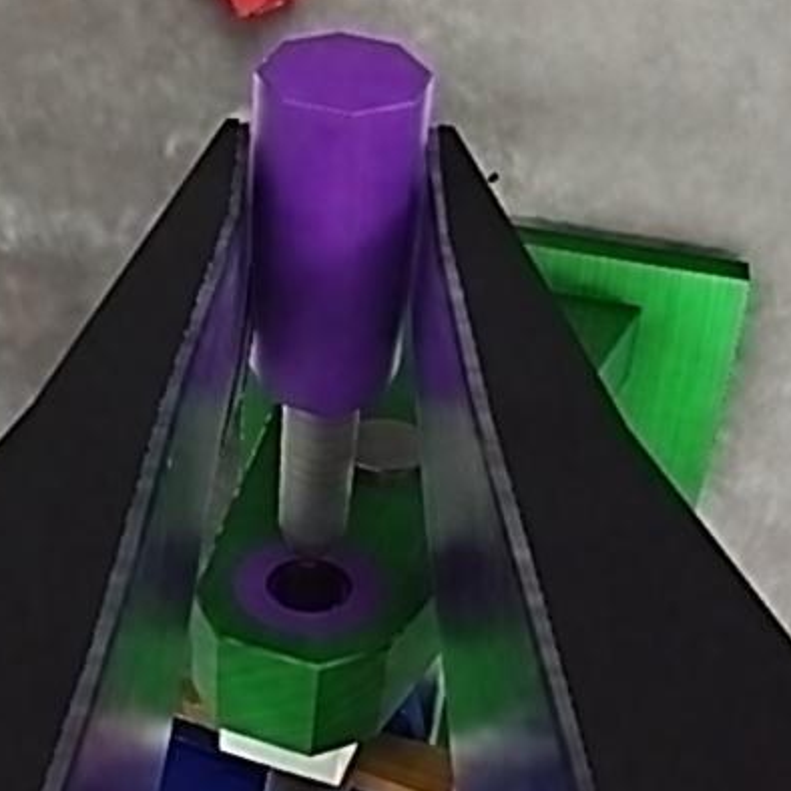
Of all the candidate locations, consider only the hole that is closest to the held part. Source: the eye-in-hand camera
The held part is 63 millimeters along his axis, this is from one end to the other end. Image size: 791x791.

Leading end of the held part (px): [311, 540]
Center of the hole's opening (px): [309, 585]
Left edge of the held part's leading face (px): [283, 538]
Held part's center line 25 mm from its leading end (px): [322, 395]
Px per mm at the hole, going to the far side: 5.2
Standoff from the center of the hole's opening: 4.3 mm
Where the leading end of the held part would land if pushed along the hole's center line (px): [309, 567]
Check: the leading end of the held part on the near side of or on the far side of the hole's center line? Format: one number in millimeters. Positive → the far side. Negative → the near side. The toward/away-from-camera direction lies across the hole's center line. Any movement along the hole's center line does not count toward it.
+3.6
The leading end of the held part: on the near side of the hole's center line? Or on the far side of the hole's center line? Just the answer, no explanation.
Far side
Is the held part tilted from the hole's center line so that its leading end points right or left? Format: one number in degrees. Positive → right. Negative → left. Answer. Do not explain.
-1
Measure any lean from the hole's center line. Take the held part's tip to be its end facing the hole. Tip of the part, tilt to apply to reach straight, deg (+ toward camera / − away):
16°
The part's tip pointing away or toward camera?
away
